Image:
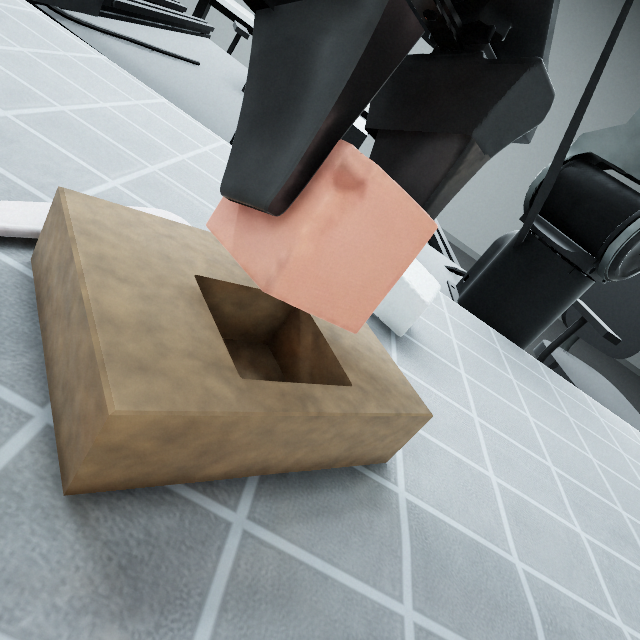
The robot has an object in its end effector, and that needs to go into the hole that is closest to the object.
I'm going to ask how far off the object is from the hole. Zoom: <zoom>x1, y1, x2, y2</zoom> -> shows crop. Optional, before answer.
<zoom>120, 100, 440, 420</zoom>
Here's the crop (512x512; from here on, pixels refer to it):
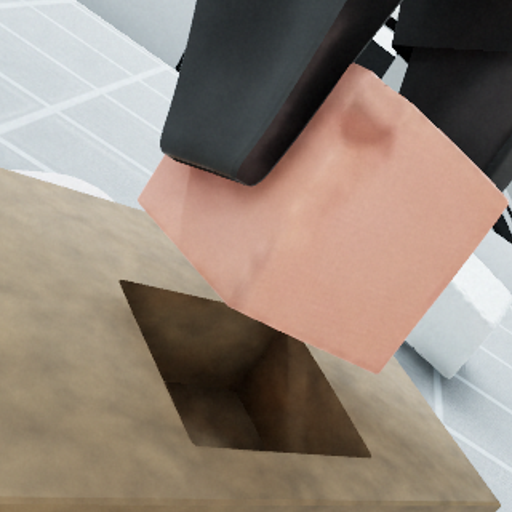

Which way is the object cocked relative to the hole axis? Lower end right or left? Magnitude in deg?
0 deg

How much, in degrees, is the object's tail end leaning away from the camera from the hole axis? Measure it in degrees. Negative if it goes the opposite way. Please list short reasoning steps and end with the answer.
If it were straight, the object would be seen about 66° from end-on
It's seen about 80° from end-on
Its tail end leans 80 - 66 = 14° away from the camera, so its lower end points toward the camera
Final answer: 14

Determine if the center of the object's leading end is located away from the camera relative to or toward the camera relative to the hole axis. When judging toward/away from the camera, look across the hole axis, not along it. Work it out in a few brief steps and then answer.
Lower end at x=259, y=290, hole at x=249, y=369
Gap along the axis ≈ 12.7 mm
Pushed straight in, it lands at x=221, y=347
Its miss has a component of 2.7 px away from the camera
Scale that way ≈ 2.86 px/mm
Offset = 2.7 / 2.86 = 0.9 mm
Final answer: Away

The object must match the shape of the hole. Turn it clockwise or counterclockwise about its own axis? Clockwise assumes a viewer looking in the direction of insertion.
Counterclockwise

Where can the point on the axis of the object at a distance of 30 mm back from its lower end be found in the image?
x=367, y=136

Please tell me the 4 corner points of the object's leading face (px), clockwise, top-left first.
x=132, y=199, x=281, y=279, x=383, y=380, x=227, y=307

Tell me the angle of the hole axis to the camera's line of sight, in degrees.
61 deg
